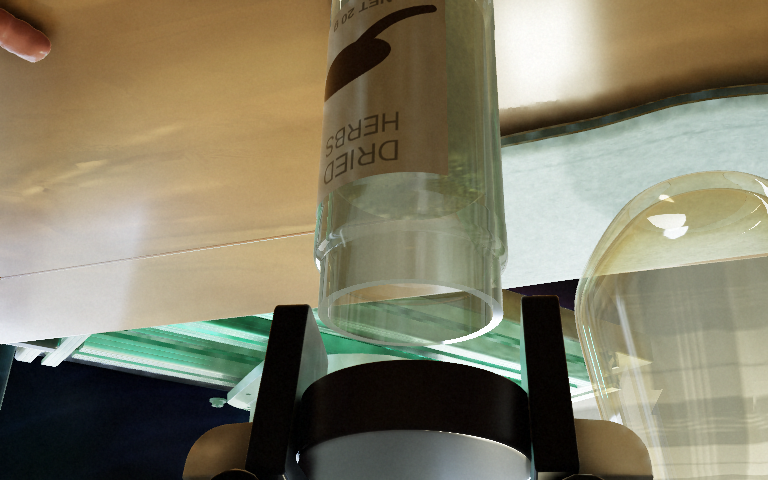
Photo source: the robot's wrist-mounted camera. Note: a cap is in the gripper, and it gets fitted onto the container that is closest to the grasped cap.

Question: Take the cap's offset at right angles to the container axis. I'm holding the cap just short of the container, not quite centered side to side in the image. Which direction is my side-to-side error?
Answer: Rightward.

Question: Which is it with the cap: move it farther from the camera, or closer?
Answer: Move it farther from the camera, 3.3 mm.

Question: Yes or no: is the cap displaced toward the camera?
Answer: Yes

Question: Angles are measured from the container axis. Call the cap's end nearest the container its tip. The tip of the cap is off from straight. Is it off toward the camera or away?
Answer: away
